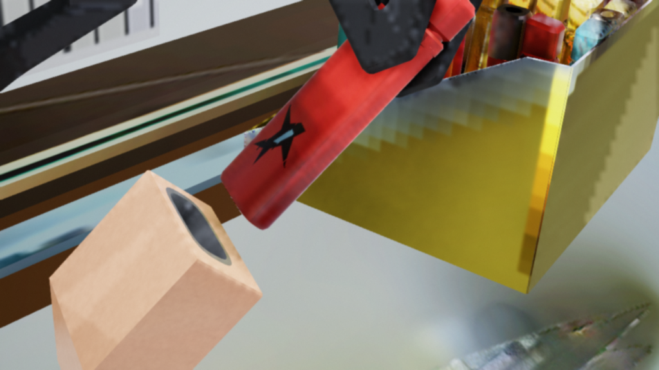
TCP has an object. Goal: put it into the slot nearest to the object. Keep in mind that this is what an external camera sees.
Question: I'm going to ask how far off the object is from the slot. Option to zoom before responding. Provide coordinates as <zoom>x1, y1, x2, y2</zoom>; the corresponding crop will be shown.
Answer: <zoom>120, 30, 410, 320</zoom>
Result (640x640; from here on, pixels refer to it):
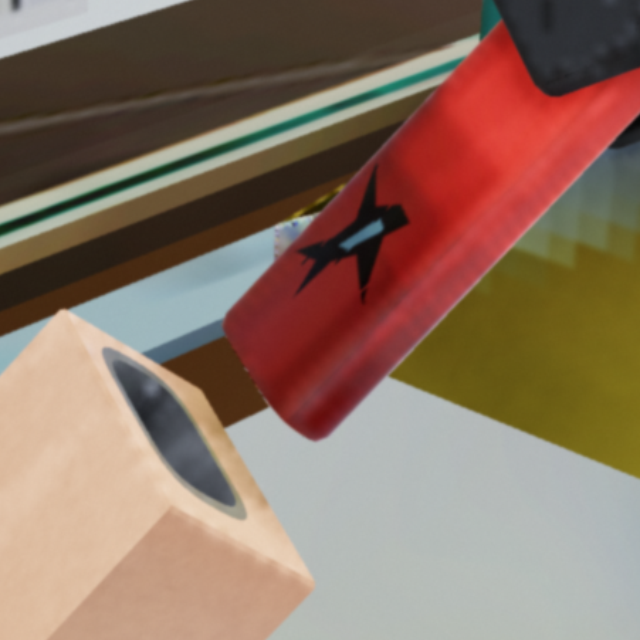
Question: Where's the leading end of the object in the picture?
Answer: (266, 384)
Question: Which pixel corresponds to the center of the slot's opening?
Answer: (173, 431)
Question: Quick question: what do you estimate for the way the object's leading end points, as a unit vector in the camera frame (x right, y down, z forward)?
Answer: [-0.68, 0.71, 0.16]
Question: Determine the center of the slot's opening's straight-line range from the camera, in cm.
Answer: 27.2 cm
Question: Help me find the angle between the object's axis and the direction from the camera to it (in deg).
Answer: 77
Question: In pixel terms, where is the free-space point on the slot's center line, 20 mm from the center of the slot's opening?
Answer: (284, 311)
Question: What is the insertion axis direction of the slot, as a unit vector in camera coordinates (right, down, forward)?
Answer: [-0.68, 0.72, 0.16]
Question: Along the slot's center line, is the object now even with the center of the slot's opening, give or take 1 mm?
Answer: no
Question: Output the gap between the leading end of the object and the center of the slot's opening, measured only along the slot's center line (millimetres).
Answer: 10
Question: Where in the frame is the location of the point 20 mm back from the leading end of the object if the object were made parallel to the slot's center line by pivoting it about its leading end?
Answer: (376, 266)
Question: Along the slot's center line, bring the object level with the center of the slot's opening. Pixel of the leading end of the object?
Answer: (209, 446)
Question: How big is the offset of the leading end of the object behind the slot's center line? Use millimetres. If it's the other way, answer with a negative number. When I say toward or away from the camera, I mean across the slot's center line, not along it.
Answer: 6
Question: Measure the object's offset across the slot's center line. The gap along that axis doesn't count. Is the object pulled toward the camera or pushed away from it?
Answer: pushed
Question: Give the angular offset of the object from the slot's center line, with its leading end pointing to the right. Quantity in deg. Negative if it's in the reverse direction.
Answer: 0
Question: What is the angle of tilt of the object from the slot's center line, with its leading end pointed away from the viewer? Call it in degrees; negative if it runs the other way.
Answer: 0
